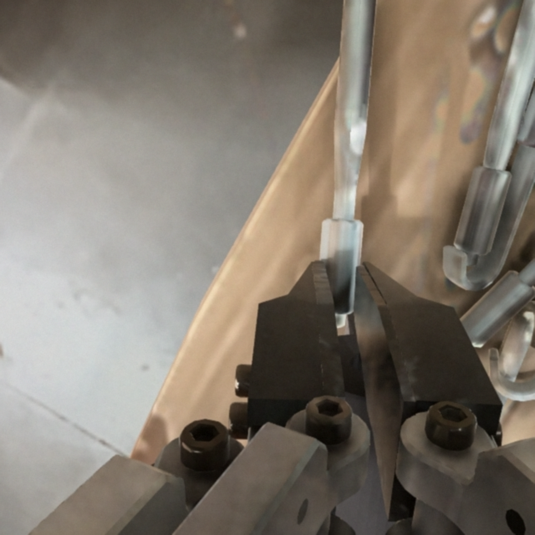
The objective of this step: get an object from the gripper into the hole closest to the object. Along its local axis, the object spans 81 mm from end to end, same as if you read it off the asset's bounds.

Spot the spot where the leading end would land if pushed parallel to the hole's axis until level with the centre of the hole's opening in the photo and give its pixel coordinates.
(332, 350)

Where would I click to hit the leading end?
(334, 326)

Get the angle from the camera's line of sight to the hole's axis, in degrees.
64°

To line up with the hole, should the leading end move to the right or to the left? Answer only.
Right

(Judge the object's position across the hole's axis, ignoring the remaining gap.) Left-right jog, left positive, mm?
-10 mm

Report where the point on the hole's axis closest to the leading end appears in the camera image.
(378, 338)

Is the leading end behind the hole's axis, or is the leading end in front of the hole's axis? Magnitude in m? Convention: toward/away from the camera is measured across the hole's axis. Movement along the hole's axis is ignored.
Behind, 0.004 m

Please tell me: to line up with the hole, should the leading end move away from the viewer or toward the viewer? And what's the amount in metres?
Toward, 0.004 m

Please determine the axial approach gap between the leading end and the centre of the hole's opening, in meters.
0.006 m

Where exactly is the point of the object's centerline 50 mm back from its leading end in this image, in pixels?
(353, 91)

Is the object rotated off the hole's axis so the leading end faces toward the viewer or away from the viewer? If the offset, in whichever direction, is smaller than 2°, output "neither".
Toward

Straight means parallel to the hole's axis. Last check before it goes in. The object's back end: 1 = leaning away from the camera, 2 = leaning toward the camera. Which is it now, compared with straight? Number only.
1

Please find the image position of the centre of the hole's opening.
(375, 363)

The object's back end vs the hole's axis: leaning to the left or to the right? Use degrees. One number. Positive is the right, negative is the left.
-1

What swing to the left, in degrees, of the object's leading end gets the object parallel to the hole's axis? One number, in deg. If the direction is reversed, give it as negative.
1

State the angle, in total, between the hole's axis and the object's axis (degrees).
9°
